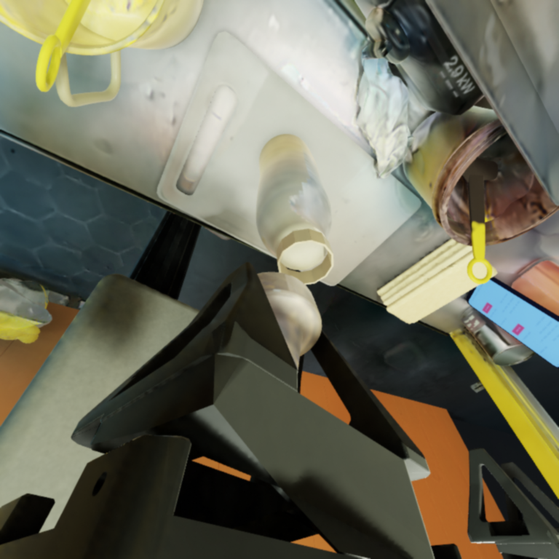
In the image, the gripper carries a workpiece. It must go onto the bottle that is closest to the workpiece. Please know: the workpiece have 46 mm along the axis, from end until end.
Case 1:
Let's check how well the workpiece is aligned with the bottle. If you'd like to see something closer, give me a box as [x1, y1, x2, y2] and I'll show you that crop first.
[190, 70, 440, 320]
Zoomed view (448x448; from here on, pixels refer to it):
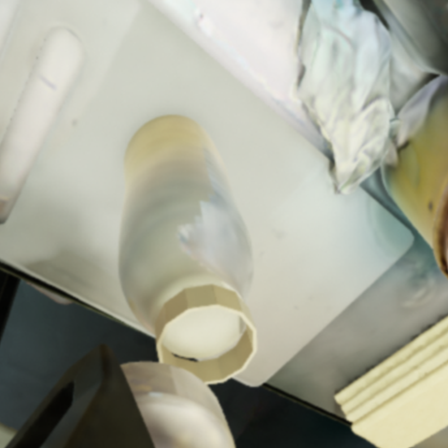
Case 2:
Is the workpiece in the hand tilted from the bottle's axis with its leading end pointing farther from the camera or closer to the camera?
farther
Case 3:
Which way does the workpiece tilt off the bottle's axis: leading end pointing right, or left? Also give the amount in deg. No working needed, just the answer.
3 degrees left
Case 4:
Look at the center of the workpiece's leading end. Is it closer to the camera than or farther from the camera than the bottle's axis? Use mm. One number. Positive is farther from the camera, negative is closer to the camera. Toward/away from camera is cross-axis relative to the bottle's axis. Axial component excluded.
-17
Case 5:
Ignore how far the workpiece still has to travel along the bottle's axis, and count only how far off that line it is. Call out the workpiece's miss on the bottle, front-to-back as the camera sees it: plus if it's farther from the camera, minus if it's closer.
-17 mm
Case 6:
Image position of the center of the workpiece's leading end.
[145, 425]
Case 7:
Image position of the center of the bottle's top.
[207, 348]
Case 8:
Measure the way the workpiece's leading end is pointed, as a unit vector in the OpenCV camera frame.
[-0.09, -0.52, 0.85]
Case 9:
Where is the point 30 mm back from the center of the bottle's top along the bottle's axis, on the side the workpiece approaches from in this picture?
[219, 403]
